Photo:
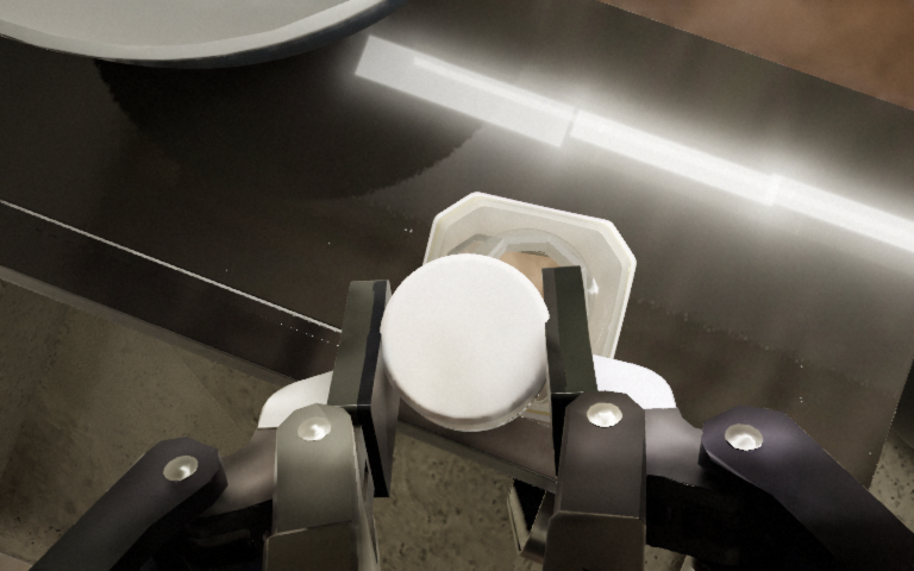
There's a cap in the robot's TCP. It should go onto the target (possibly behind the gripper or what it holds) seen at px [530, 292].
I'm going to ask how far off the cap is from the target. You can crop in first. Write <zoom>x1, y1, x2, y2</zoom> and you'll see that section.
<zoom>370, 170, 740, 540</zoom>
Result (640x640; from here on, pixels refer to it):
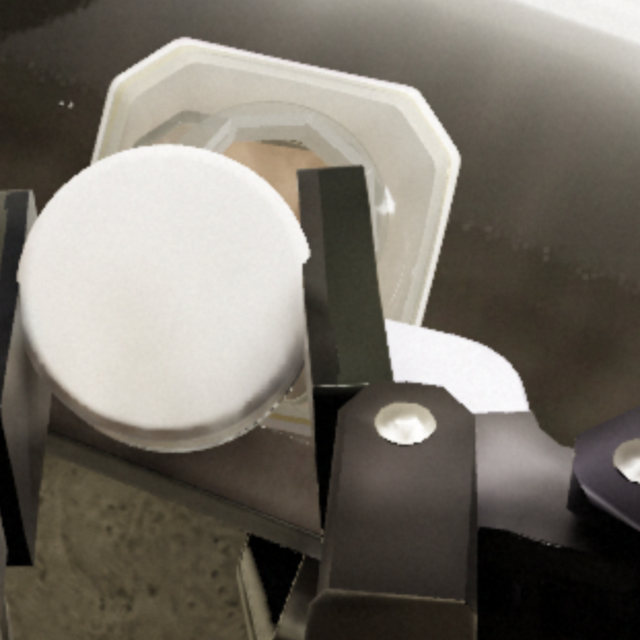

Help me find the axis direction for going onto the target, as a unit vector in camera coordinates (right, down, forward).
[0.02, 0.07, 1.00]

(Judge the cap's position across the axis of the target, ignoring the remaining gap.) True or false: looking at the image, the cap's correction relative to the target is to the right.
True

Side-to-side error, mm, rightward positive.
-13 mm

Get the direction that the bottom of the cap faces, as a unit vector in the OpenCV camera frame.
[0.08, 0.16, 0.98]

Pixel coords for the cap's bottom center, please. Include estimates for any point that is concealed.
(176, 312)

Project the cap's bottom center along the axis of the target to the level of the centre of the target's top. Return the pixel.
(176, 312)

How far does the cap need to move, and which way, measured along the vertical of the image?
12 mm toward the top

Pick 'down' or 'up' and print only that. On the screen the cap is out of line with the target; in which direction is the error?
down

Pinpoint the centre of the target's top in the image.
(277, 212)

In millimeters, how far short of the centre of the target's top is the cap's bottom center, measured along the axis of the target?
Can't tell exactly when looking along the axis: about 2 to 22 mm. A side view would settle it.

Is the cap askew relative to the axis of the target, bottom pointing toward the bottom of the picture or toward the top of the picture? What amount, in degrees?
Down, 5°

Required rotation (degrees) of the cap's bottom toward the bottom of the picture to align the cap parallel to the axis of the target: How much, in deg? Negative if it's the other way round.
-5

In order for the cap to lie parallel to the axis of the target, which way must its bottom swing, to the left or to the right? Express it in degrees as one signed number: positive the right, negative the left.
-3

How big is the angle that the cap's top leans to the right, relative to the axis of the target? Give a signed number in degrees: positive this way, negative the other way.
-3
